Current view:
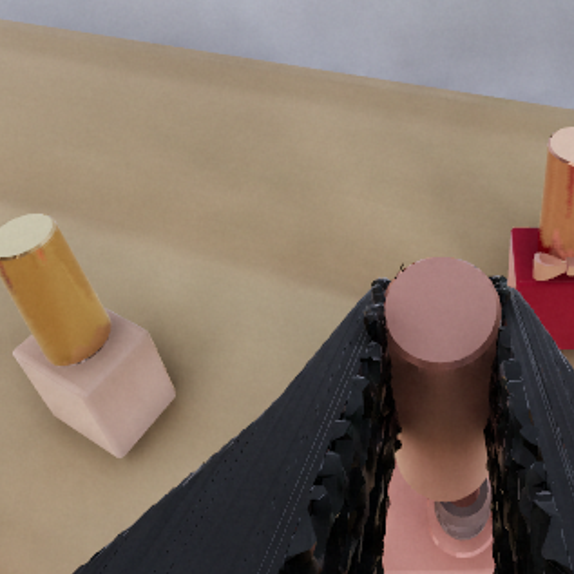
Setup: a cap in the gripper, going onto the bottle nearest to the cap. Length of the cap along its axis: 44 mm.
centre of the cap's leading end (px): x=445, y=442
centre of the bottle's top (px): x=462, y=487
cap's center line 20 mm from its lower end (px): x=443, y=390
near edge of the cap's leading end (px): x=445, y=501
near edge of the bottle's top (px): x=463, y=518
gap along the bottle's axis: 20 mm
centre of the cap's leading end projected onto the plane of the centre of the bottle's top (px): x=446, y=497
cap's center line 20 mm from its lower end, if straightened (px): x=442, y=375
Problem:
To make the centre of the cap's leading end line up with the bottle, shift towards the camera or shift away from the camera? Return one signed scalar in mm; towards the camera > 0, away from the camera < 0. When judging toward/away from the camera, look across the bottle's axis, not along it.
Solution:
-2
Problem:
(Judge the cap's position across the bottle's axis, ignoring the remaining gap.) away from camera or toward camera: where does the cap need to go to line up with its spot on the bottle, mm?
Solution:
away from camera, 2 mm
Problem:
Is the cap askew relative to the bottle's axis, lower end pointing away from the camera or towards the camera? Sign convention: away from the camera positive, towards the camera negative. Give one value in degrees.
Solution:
6
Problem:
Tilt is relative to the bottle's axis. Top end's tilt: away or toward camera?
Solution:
toward
